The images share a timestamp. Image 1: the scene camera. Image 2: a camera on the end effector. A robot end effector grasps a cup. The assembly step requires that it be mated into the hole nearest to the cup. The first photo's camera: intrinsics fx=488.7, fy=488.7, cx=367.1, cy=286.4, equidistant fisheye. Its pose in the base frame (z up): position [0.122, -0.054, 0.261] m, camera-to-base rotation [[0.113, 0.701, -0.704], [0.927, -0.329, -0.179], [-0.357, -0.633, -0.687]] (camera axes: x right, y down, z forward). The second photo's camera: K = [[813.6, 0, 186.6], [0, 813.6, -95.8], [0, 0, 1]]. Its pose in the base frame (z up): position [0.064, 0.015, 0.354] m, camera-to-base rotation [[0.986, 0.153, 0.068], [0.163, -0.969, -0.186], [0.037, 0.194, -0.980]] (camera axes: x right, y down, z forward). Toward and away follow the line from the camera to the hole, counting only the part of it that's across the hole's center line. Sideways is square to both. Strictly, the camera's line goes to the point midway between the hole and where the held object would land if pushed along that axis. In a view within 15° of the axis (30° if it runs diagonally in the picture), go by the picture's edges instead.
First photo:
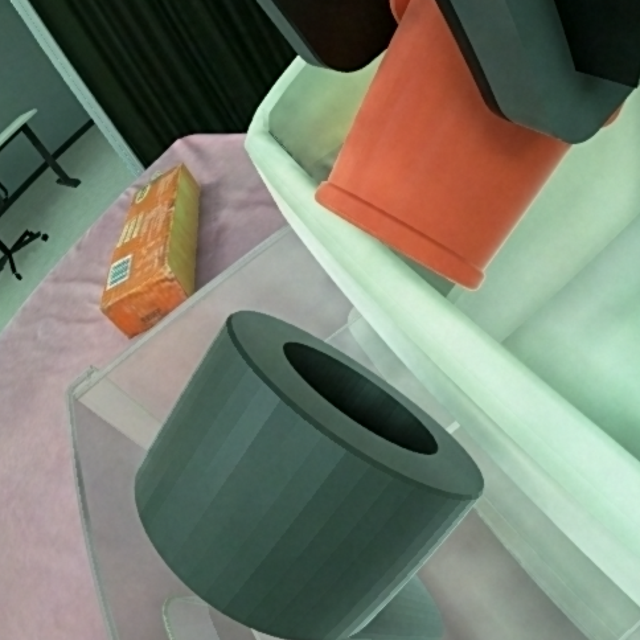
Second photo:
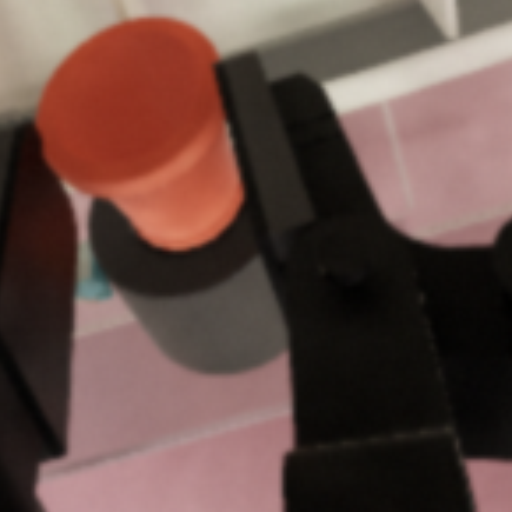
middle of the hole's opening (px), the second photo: (187, 191)
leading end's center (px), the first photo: (394, 245)
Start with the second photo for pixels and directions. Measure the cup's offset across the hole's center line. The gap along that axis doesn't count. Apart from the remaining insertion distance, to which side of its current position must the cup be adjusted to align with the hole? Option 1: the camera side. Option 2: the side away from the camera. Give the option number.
2
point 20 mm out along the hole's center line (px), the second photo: (152, 128)
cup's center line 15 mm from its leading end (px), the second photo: (158, 144)
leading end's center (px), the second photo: (187, 191)
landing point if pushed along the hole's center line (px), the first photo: (298, 386)
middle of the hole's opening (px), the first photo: (362, 395)
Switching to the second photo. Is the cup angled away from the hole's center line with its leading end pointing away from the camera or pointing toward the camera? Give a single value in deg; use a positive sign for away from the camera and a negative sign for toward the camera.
6.8
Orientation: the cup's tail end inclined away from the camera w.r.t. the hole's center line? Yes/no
no
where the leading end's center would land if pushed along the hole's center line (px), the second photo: (223, 254)
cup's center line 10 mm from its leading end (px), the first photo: (438, 169)
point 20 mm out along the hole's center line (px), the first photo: (441, 282)
